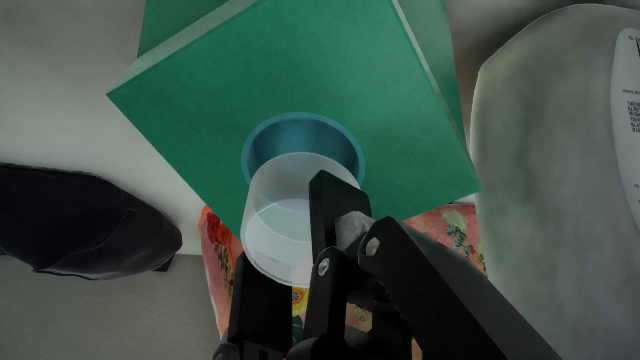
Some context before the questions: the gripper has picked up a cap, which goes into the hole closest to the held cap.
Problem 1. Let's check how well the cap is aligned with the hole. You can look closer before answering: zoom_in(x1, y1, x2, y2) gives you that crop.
zoom_in(220, 50, 440, 270)
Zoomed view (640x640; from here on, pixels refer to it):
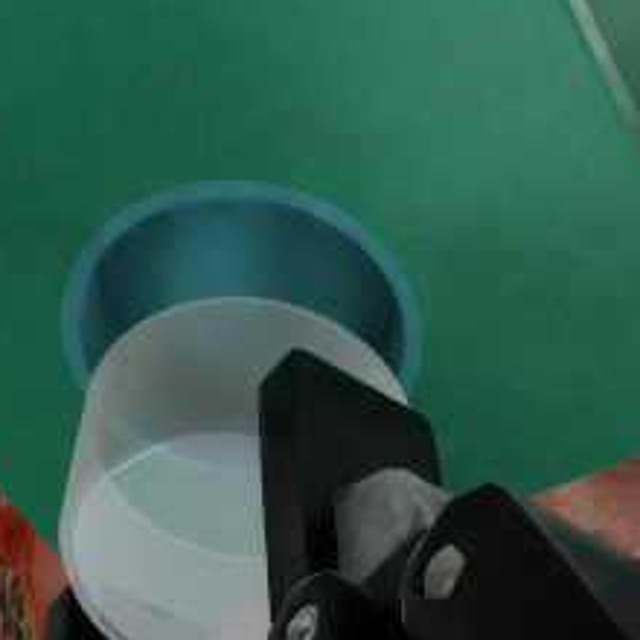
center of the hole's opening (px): (241, 342)
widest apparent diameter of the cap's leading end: 331 px
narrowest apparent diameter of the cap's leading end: 263 px
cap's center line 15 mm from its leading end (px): (239, 509)
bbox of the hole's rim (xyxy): [78, 196, 405, 468]
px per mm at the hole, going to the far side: 5.7
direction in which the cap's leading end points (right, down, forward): [0.06, -0.58, 0.81]
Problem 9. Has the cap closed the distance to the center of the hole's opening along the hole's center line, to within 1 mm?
no
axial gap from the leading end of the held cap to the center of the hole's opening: 15.5 mm
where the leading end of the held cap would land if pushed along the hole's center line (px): (256, 369)
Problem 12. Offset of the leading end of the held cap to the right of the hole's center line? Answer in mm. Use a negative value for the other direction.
2.5
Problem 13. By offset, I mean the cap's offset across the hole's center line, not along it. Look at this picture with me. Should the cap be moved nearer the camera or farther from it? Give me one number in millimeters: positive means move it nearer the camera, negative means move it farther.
+4.6 mm
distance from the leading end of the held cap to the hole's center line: 5.3 mm
